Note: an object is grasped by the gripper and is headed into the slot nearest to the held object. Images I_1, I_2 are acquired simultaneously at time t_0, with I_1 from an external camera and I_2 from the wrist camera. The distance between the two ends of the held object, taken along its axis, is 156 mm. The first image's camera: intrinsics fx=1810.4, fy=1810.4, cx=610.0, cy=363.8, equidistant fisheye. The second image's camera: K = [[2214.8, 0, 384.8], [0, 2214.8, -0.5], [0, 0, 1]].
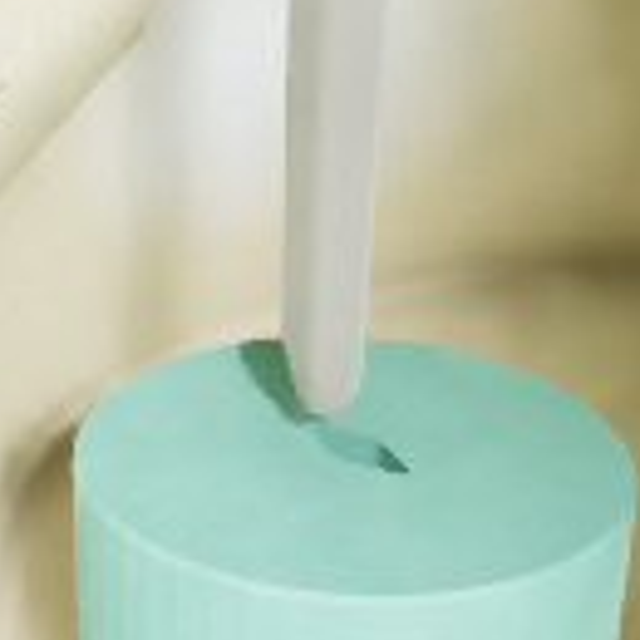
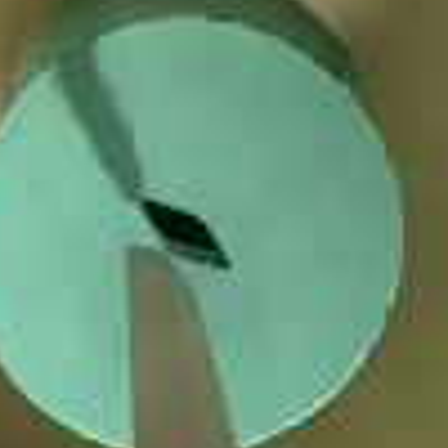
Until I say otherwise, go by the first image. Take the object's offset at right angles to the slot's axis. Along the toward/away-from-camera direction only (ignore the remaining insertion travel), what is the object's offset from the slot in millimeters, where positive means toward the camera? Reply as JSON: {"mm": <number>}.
{"mm": 1.7}

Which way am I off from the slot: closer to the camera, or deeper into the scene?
Closer to the camera.

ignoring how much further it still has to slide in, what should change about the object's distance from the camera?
make it farther

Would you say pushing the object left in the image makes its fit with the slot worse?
Yes

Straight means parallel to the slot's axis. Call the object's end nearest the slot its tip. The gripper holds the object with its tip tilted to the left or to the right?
The tip is tilted to the right.

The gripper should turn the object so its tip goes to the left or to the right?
So the tip goes to the left.

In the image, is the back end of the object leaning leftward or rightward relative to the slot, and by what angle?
Leftward, 1.5°

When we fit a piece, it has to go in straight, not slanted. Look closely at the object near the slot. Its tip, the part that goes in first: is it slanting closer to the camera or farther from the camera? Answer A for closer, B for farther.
B
